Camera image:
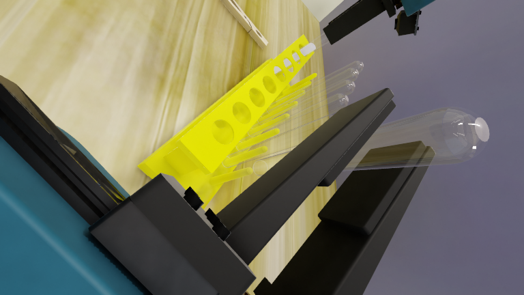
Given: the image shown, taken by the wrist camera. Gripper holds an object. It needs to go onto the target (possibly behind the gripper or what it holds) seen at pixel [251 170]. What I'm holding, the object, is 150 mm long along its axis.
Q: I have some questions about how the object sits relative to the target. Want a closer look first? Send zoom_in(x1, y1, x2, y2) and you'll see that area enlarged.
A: zoom_in(200, 120, 300, 220)
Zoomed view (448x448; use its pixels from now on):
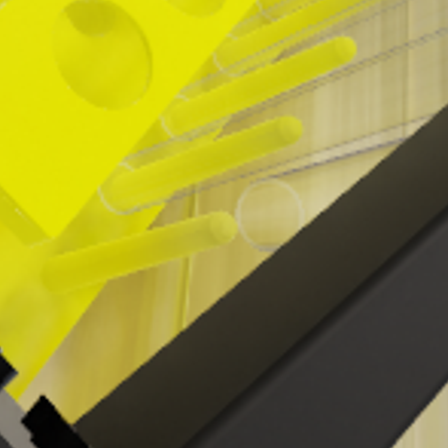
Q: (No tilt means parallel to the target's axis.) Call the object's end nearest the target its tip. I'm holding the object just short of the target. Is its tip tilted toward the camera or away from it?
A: Away from the camera.
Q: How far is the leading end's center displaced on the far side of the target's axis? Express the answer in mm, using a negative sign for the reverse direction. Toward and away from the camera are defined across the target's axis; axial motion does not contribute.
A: 7.0
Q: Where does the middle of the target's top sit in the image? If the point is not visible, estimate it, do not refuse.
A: (231, 224)
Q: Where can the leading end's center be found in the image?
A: (270, 214)
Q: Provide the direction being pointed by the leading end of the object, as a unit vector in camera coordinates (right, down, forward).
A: [-0.35, 0.15, 0.92]
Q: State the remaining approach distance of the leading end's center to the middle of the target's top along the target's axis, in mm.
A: 4.4 mm
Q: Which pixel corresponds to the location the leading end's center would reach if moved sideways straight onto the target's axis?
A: (245, 220)
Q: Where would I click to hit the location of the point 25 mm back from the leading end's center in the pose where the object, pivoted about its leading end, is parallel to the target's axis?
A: (360, 188)
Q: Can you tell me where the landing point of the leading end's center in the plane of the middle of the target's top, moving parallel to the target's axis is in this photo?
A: (256, 218)
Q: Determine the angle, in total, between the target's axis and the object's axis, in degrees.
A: 24°
